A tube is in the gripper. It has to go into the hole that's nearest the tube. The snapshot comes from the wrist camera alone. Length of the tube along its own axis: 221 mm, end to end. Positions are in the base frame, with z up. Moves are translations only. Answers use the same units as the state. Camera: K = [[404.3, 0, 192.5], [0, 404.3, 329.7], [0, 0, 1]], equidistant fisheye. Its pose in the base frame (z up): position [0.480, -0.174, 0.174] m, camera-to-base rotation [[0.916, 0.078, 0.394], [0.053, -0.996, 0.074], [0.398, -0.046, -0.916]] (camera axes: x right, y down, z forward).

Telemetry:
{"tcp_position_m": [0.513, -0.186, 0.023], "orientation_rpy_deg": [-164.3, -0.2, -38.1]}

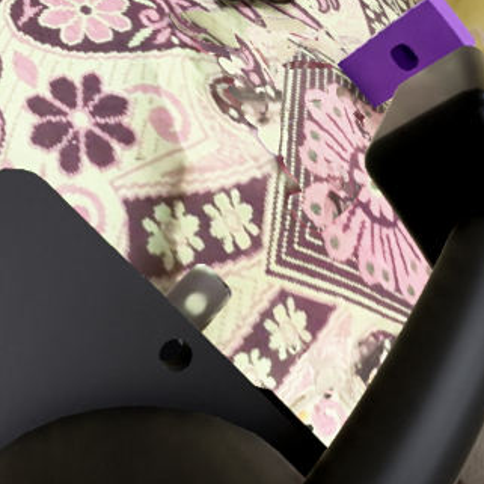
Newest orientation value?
[-164.3, -0.2, -38.1]
